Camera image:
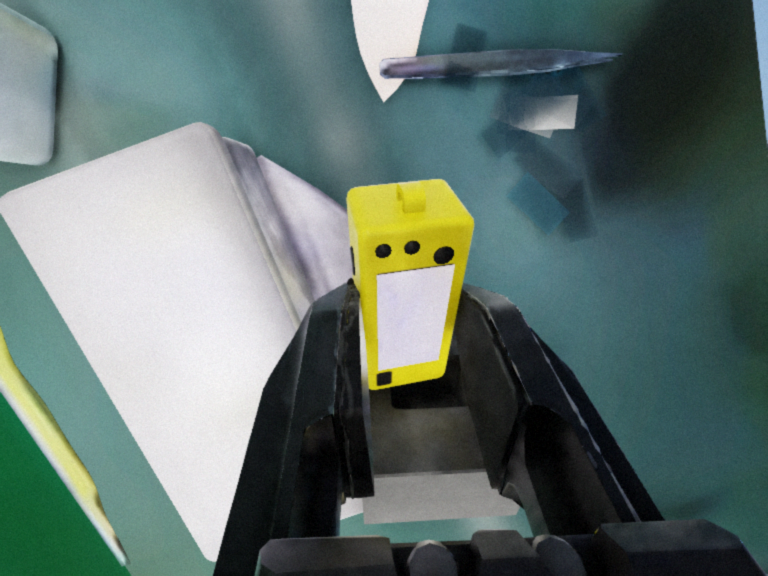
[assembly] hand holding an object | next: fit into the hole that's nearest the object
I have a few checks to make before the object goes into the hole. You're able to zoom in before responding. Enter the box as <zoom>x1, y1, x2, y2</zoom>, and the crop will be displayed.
<zoom>270, 80, 640, 450</zoom>
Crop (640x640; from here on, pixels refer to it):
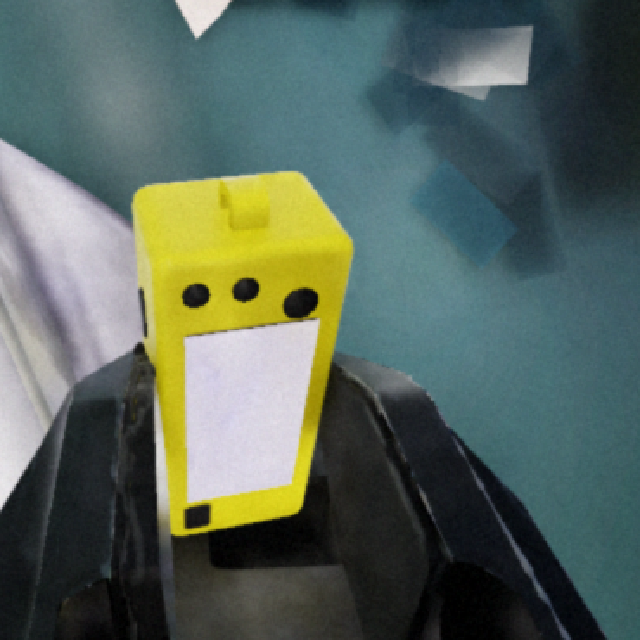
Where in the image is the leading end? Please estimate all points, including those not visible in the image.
(223,485)
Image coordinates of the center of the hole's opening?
(276,517)
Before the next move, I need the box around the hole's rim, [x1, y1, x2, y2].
[203, 472, 360, 570]
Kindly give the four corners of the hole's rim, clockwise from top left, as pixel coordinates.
(203,477), (332,472), (360,563), (211,570)
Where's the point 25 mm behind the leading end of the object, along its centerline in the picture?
(228,397)
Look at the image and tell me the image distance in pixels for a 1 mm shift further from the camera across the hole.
3.9
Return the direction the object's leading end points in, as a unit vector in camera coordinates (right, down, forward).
[0.00, 0.73, 0.68]
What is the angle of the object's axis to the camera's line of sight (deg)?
36
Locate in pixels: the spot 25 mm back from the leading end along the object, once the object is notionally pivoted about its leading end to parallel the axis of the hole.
(227,386)
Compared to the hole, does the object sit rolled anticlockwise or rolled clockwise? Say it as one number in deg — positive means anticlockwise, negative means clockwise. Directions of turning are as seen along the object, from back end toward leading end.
9
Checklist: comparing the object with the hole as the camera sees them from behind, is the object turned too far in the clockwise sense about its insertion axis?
No
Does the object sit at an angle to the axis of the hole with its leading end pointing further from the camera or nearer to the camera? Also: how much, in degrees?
7° further
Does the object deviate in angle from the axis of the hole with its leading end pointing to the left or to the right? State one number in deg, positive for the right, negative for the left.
-1
